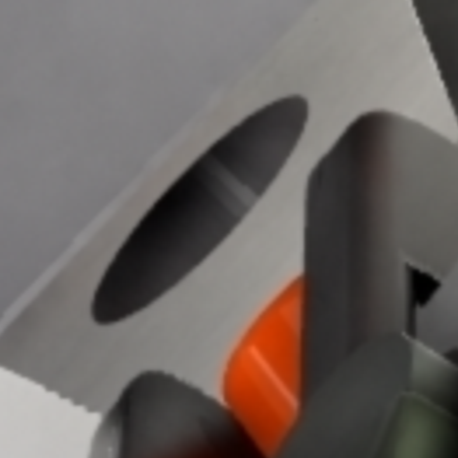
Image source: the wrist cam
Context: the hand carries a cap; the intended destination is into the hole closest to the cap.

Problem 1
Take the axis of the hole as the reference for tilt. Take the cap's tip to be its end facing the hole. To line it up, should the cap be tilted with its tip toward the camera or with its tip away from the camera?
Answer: Tilt it 8° with its tip toward the camera.

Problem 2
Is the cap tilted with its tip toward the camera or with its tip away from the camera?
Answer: It's tilted 8° with its tip away from the camera.

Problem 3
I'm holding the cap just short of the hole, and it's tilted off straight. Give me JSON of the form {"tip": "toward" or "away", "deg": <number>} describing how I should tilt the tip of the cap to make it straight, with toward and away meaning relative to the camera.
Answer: {"tip": "toward", "deg": 8}

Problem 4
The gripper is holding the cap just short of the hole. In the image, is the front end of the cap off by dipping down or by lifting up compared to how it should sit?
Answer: up

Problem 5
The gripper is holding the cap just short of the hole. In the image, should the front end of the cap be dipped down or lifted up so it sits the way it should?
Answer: down

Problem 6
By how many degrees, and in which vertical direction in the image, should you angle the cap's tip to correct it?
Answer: 5° down

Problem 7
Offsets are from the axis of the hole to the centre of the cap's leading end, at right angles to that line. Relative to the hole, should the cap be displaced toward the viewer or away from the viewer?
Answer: Away from the viewer
